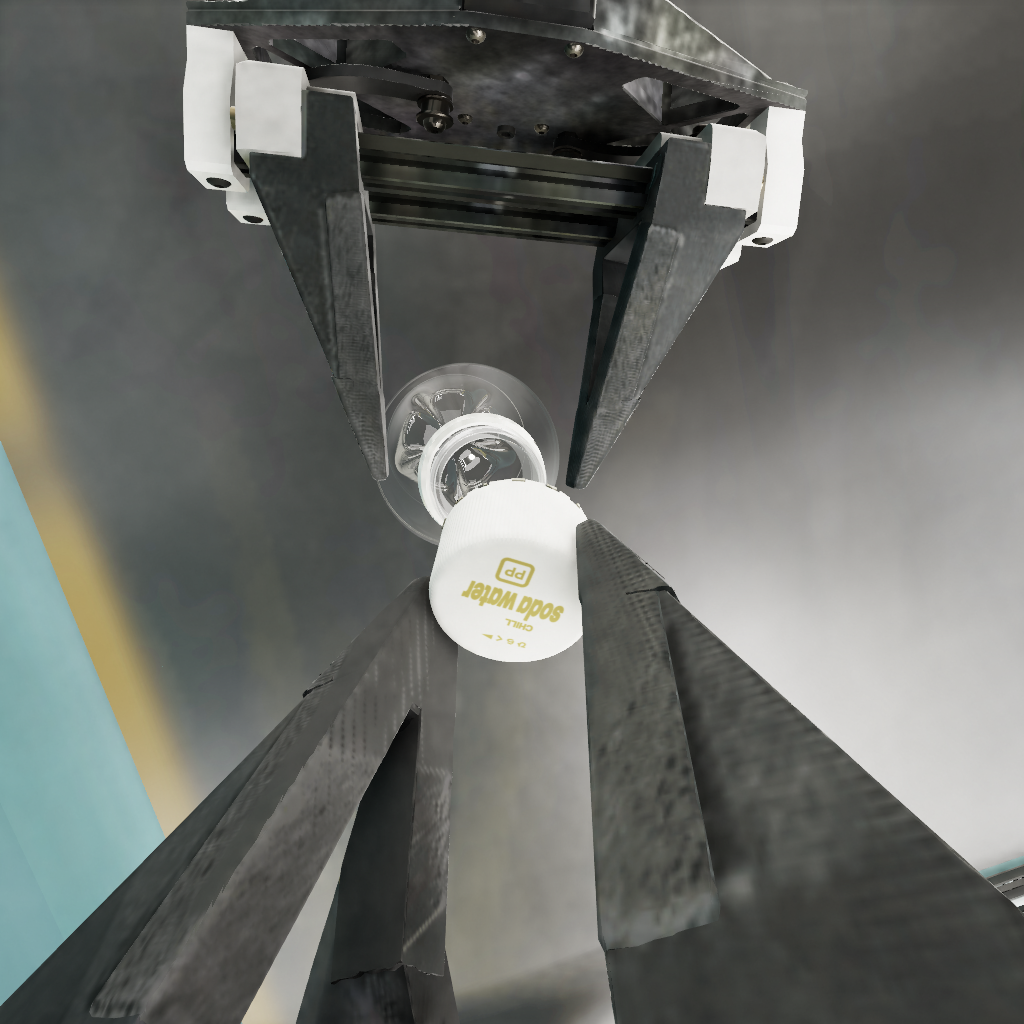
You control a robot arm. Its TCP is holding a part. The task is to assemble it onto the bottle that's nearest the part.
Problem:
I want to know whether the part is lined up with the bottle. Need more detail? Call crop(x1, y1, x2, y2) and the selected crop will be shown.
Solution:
crop(340, 340, 650, 650)
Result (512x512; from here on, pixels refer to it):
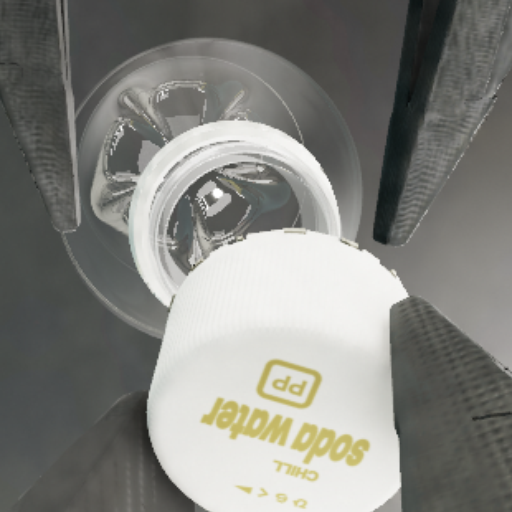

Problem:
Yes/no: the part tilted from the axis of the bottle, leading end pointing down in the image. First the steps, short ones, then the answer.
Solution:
Leading end at (293, 337)
10 mm back along its center line: (288, 389)
If it were straight, that would be at (306, 356)
The difference has a component of 34.9 px down in the image
At about 8.7 px/mm, that's 34.9 / 8.7 = 4.0 mm
Its tail end leans asin(4.0 / 10) = 24° that way, so its leading end points up in the image
Final answer: No

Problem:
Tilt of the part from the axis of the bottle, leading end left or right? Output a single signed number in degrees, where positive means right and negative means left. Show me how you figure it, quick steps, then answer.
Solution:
Leading end at (293, 337)
10 mm back along its center line: (288, 389)
If it were straight, that would be at (306, 356)
The difference has a component of 16.4 px left
At about 8.86 px/mm, that's 16.4 / 8.86 = 1.9 mm
Its tail end leans asin(1.9 / 10) = 11° that way, so its leading end points right
Final answer: 11

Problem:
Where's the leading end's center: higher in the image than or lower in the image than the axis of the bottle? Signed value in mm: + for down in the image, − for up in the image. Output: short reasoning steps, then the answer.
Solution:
Leading end at (293, 337), bottle at (248, 244)
Gap along the axis ≈ 13.6 mm
Pushed straight on, it lands at (279, 315)
Its miss has a component of 71.5 px down in the image
Scale that way ≈ 7.45 px/mm
Offset = 71.5 / 7.45 = 9.6 mm
Final answer: 9.6
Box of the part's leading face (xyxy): [168, 227, 420, 433]
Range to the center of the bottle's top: 13.6 cm
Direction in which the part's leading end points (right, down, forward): [0.07, -0.54, 0.84]
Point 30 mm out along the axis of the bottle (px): (275, 280)
